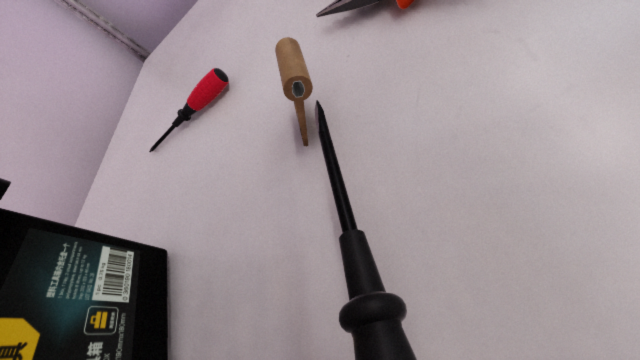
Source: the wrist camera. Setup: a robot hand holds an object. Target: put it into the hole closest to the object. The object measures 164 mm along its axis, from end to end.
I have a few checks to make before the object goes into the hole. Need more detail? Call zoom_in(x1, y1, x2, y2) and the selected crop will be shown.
zoom_in(230, 20, 370, 160)
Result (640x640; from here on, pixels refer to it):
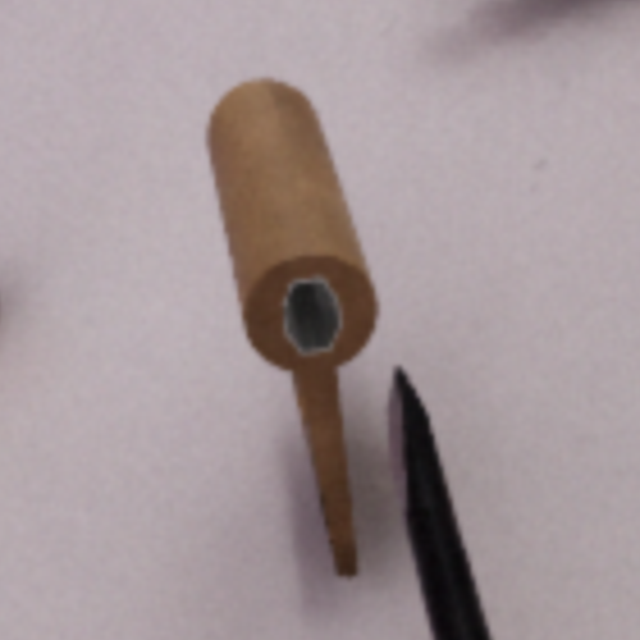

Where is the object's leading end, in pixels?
[394, 388]

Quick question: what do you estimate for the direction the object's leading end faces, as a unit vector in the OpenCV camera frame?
[-0.16, -0.74, 0.65]

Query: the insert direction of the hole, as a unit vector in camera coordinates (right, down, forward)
[-0.20, -0.78, 0.59]

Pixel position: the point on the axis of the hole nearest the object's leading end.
[351, 466]

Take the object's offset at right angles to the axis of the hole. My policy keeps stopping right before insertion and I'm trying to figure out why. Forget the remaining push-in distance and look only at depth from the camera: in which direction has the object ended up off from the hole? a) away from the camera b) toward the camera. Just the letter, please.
b

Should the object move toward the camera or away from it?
away

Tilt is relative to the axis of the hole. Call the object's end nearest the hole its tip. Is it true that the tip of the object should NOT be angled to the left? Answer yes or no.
no

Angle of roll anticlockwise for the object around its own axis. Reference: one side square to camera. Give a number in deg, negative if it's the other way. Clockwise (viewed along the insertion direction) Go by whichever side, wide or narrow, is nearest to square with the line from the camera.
-24

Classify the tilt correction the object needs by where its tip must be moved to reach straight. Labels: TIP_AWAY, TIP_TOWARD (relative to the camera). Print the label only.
TIP_TOWARD

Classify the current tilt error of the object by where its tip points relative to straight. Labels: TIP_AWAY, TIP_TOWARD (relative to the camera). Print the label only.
TIP_AWAY
